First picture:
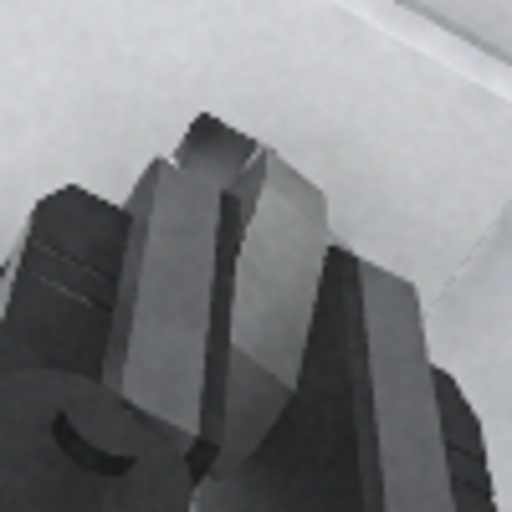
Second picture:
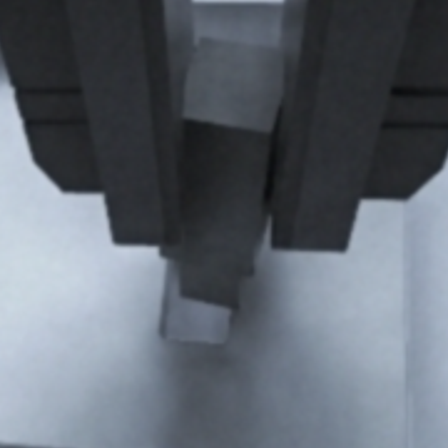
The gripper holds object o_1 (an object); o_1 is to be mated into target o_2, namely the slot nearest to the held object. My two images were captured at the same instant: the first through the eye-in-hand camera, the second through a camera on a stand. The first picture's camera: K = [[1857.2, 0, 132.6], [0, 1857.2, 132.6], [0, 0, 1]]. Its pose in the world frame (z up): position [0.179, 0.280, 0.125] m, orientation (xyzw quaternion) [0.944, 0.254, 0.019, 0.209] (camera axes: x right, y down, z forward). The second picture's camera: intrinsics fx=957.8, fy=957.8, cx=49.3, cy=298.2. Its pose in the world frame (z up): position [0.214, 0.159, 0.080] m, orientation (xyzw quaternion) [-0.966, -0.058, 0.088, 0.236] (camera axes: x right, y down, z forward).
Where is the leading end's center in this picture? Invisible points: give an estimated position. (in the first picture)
[223, 245]

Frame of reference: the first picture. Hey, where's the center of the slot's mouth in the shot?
[181, 222]

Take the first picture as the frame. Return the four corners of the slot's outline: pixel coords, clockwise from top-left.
[200, 111], [279, 154], [164, 328], [88, 288]

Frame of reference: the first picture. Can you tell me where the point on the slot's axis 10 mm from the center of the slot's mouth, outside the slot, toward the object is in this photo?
[176, 278]

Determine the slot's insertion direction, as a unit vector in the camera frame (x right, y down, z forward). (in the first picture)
[0.07, -0.40, 0.91]

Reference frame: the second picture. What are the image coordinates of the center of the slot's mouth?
[199, 264]

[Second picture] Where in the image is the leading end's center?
[229, 234]

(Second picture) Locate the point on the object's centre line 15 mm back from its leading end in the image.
[232, 154]

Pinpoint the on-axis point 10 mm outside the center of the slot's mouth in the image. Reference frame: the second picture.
[199, 217]

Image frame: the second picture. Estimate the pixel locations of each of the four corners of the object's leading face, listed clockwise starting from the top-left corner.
[221, 165], [277, 175], [238, 310], [179, 296]

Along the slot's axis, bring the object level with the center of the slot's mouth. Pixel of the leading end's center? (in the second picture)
[229, 252]

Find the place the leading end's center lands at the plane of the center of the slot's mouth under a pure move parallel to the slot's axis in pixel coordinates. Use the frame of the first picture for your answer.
[225, 224]

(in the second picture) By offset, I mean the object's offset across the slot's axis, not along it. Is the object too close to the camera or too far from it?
Too far

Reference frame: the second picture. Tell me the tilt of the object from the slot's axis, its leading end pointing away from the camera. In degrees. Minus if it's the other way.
-1

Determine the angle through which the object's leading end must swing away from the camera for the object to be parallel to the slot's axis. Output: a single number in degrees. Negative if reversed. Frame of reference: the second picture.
1

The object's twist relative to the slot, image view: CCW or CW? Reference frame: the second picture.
CW

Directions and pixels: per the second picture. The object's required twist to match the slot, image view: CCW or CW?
CCW

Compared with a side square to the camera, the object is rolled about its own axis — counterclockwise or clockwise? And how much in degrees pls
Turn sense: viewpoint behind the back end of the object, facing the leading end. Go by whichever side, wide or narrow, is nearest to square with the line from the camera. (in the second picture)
13° clockwise

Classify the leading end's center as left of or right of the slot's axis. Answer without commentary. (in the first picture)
Right

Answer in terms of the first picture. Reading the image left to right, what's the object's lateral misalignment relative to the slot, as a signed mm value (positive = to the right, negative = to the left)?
+3.7 mm
